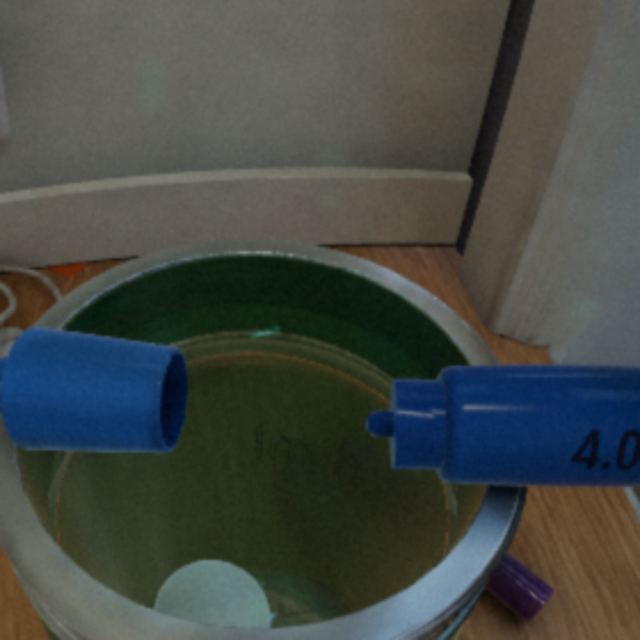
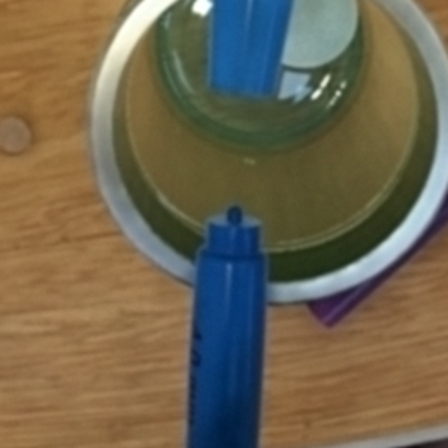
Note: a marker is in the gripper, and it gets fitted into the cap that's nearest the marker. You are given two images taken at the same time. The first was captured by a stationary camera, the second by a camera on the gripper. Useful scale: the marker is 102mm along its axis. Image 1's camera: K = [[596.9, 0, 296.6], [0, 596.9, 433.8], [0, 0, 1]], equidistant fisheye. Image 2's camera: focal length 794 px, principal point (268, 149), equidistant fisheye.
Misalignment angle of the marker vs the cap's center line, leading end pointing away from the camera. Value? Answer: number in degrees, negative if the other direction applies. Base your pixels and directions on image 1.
1
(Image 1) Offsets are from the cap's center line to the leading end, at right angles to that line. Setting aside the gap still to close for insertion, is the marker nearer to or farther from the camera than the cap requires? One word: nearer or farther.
farther
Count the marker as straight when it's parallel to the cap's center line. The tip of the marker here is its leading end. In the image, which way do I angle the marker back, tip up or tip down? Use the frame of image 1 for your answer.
Tip up
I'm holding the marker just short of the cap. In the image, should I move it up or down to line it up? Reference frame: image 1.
up
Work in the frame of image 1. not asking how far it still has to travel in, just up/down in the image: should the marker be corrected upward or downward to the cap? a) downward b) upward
b
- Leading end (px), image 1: (365, 423)
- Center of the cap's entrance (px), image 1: (174, 400)
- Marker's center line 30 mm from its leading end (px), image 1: (572, 425)
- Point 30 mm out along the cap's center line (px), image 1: (398, 421)
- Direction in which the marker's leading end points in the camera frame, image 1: [-1.00, -0.01, 0.08]
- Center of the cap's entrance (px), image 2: (241, 90)
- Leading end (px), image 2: (235, 204)
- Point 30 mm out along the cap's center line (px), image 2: (225, 225)
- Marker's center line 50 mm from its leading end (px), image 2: (224, 408)
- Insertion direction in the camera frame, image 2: [0.12, -0.97, -0.19]
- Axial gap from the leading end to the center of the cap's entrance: 26.0 mm
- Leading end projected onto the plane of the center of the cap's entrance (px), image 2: (249, 89)
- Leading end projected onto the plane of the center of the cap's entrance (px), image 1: (180, 406)
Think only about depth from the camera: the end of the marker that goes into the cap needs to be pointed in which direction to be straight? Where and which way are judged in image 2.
Toward the camera
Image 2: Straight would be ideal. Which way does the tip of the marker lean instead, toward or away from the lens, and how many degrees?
Away from the lens, 4°
